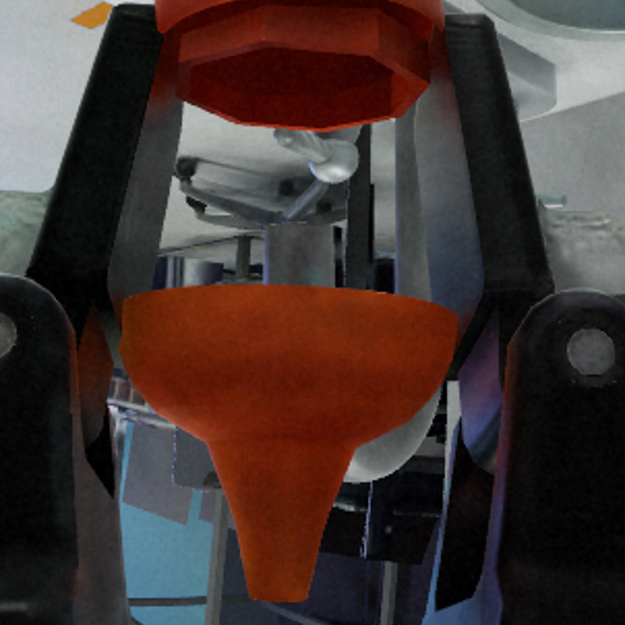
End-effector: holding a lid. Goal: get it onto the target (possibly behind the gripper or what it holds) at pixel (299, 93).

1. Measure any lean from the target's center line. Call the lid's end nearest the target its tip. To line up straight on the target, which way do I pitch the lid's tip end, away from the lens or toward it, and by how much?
Toward the lens, 10°
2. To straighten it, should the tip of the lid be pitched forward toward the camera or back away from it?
The tip should be pitched forward toward the camera.
